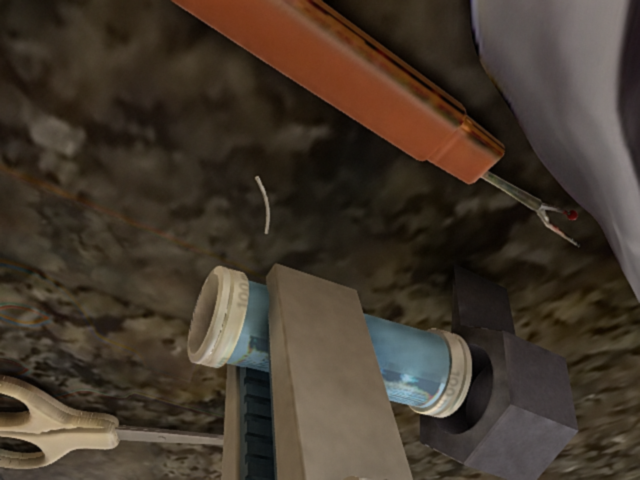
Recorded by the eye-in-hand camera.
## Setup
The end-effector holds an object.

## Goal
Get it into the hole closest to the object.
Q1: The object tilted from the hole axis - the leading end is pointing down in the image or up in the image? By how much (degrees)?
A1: up, 6 degrees
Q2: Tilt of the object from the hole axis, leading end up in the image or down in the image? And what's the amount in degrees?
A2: up, 6 degrees
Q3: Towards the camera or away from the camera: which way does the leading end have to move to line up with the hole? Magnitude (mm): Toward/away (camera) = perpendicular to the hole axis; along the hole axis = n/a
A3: towards, 3 mm
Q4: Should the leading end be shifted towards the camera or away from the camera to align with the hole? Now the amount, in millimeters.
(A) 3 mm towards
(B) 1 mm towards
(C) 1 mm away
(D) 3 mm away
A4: A
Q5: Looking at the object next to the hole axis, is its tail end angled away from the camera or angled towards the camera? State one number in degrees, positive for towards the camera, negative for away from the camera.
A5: 0
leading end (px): (445, 375)
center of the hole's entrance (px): (459, 388)
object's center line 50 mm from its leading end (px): (252, 325)
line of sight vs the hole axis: 53 degrees
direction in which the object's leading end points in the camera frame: [0.89, 0.29, 0.36]
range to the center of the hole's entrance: 14.6 cm
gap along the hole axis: 3 mm
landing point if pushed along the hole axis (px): (454, 378)
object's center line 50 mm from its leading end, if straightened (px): (260, 302)
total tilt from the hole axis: 6 degrees
